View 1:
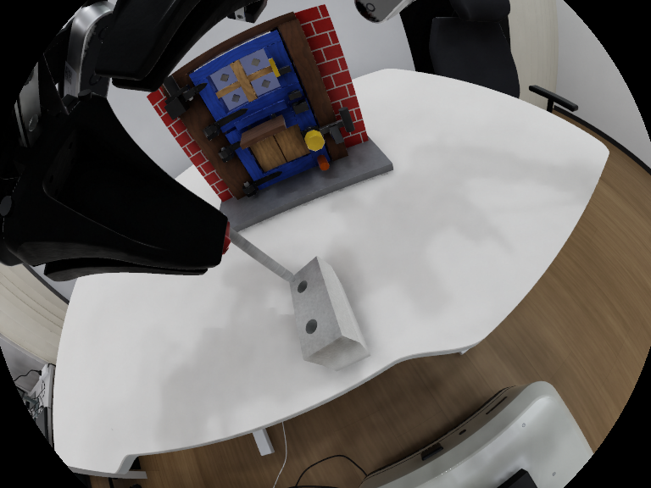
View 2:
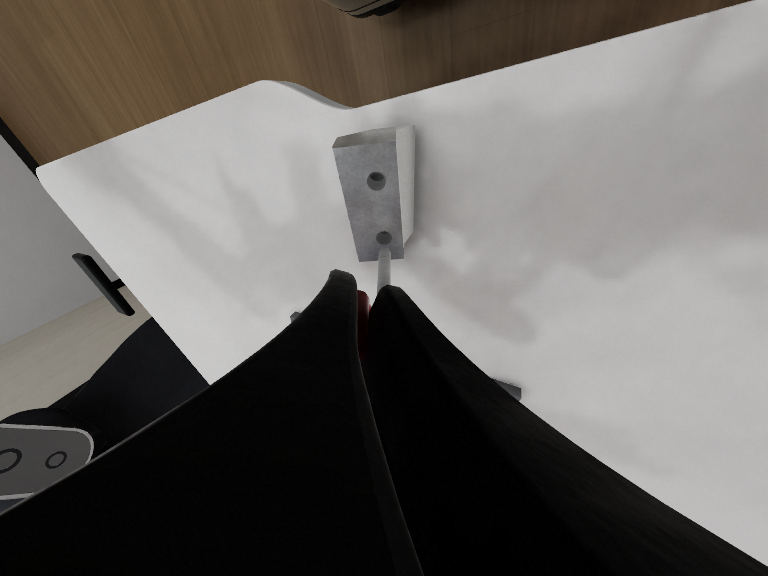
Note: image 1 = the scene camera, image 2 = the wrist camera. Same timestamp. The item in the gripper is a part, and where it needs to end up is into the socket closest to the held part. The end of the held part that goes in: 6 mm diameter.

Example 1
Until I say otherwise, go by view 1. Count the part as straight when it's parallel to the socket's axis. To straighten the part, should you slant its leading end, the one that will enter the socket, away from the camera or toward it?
away
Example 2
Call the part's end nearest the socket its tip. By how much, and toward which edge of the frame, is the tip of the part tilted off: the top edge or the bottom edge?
3° toward the bottom edge
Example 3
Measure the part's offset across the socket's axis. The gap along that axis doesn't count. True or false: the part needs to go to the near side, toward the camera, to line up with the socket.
True
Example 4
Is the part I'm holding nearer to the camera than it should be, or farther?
It's farther than it should be.
